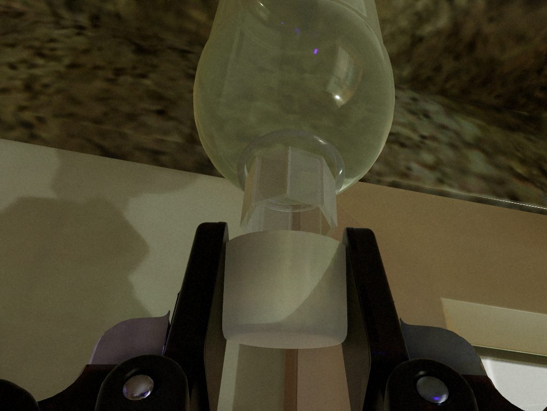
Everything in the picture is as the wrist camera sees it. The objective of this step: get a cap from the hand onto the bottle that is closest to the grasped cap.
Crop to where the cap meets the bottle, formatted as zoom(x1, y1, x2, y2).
zoom(160, 120, 400, 360)
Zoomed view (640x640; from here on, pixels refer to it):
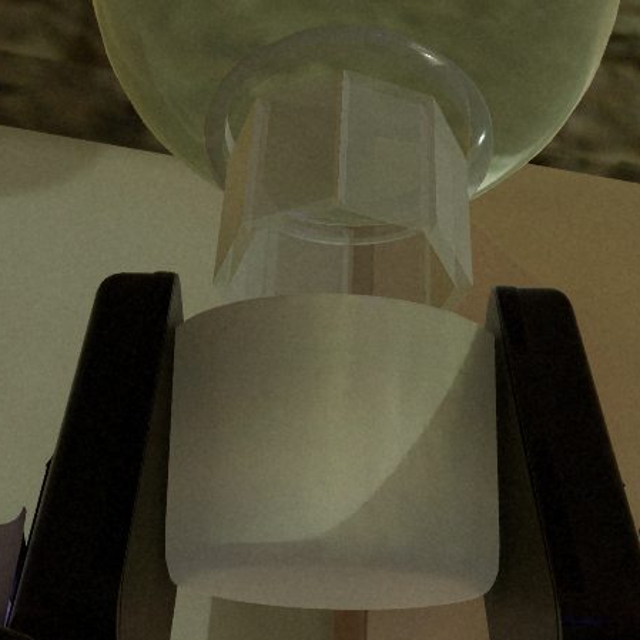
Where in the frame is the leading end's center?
[334, 352]
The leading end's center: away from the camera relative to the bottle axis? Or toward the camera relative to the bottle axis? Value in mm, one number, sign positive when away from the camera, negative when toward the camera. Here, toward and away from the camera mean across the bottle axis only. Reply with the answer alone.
0
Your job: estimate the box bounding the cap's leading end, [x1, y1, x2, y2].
[168, 291, 503, 400]
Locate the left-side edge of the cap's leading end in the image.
[168, 347]
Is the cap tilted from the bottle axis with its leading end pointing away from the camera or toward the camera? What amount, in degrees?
toward, 18°
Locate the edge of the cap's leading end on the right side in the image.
[502, 357]
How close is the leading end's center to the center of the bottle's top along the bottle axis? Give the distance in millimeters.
7 mm
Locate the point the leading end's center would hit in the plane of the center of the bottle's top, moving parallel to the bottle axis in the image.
[337, 284]
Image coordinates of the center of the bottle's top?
[341, 285]
